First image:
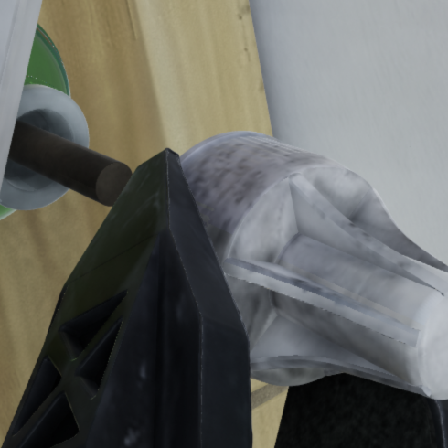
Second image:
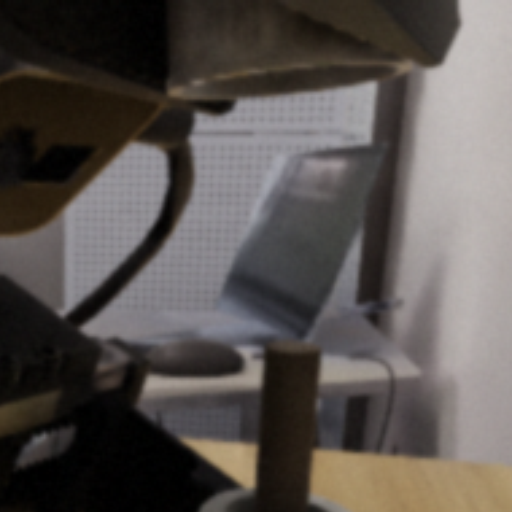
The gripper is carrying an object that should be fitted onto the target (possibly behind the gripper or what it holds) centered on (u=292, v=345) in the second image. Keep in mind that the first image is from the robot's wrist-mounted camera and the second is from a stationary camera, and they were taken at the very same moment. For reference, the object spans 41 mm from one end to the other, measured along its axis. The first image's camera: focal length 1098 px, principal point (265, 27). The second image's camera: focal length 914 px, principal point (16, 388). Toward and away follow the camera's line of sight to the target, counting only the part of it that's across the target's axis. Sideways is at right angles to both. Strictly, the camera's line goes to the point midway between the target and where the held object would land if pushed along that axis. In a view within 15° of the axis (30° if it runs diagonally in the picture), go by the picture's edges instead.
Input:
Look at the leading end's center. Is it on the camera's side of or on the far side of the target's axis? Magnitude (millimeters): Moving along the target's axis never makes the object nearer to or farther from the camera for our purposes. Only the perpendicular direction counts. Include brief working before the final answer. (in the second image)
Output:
The second image: leading end at (285, 83), target at (292, 345)
The first image: leading end at (229, 238), target at (115, 185)
Let g be the gap along the axis, d the offset away from the second image's camera, and s the offset to the right in the second image
s ≈ -3.2 mm
In the second image it looks 31.4 mm out along the axis: 0.97 g + 0.24 d = 31.4
In the first image it looks 0.0 mm across the axis (down is positive): -0.72 d - 0.69 s = 0.0
Solving: g = 31.6 mm, d = 3.1 mm
Answer: 3.1 mm to the far side
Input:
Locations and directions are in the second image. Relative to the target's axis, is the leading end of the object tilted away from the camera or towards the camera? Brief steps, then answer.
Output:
If it were straight, the object would be seen about 92° from end-on
It's seen about 97° from end-on
Its tail end leans 97 - 92 = 5° away from the camera, so its leading end points towards the camera
Answer: Towards
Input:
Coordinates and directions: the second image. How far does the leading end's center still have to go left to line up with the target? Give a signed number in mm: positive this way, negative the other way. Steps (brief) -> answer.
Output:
Leading end at (285, 83), target at (292, 345)
Gap along the axis ≈ 31.5 mm
Pushed straight on, it lands at (266, 338)
Its miss has a component of 26.3 px left
Scale that way ≈ 8.13 px/mm
Offset = 26.3 / 8.13 = 3.2 mm
Answer: -3.2
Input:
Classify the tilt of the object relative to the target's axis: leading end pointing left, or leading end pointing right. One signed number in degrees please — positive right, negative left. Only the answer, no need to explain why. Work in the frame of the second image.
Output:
5
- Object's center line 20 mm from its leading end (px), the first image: (327, 283)
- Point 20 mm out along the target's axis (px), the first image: (197, 222)
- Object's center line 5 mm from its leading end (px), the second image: (284, 39)
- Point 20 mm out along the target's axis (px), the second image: (305, 183)
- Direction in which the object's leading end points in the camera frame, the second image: [0.07, 0.98, 0.18]
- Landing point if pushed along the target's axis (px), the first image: (94, 175)
